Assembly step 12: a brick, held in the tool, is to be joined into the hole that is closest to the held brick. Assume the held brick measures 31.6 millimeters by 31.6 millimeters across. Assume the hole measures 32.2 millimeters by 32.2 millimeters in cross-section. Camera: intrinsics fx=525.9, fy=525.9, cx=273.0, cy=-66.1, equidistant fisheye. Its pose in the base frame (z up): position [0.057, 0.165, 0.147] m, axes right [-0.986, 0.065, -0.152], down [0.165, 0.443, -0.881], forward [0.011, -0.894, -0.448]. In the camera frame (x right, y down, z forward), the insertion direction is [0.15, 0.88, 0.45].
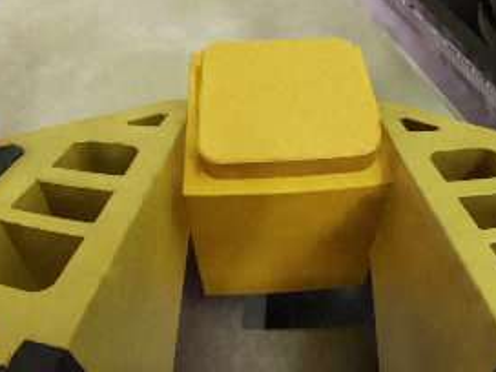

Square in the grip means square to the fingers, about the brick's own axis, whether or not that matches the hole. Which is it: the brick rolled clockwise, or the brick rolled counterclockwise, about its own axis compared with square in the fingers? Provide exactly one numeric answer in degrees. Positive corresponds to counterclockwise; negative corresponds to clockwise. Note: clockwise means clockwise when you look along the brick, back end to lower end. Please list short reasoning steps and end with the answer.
Across its lower end, its midline runs from (205, 230) to (351, 221)
Square in the fingers, that would run from (205, 224) to (352, 227)
So it's rolled about 5° counterclockwise
Answer: 5
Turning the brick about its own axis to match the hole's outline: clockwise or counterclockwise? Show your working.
Across its lower end, its midline runs from (205, 230) to (351, 221)
Matched to the hole, that would run from (205, 223) to (352, 228)
So it's rolled about 6° counterclockwise
Answer: Clockwise
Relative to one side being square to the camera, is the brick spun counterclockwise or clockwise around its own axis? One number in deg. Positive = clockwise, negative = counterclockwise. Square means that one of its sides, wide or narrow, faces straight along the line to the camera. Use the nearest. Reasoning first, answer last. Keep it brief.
Across its lower end, its midline runs from (205, 230) to (351, 221)
Square to the camera, that would run from (205, 223) to (352, 228)
So it's rolled about 6° counterclockwise
Answer: -6
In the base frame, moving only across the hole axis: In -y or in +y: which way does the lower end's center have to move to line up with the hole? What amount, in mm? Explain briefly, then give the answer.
Move right ≈ 7.4 mm, along [-0.99, -0.11, 0.00]
Move away from the camera ≈ -8.7 mm, along [0.11, -0.99, 0.00]
y: 7.4 × -0.11 + -8.7 × -0.99 = 7.8 mm
Answer: +y, 7.8 mm
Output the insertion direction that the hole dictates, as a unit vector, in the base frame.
[0.00, 0.00, -1.00]
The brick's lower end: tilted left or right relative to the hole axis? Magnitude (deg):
Left, 9°
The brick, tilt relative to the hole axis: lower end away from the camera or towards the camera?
Away
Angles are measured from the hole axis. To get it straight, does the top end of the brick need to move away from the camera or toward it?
Away
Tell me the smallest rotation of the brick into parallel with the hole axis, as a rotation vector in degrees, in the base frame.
[2, 9, 0]
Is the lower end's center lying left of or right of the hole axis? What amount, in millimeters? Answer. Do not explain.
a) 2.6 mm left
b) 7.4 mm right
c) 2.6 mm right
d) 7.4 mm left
d
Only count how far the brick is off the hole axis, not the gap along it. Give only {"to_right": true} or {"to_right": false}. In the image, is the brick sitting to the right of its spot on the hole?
{"to_right": false}
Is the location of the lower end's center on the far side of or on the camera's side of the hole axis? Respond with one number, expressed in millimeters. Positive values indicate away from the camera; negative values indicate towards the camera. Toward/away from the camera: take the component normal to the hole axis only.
8.7
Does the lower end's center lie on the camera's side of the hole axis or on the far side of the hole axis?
Far side
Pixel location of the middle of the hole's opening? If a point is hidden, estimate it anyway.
(323, 259)
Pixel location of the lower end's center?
(278, 227)
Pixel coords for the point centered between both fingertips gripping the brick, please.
(282, 123)
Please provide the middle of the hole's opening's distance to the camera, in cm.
11.7 cm
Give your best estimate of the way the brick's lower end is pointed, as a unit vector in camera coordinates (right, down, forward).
[-0.01, 0.88, 0.48]
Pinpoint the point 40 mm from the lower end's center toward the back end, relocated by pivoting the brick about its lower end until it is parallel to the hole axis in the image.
(243, 103)
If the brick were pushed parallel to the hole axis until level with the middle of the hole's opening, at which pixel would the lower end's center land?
(281, 234)
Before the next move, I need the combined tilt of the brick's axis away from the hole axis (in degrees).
10°
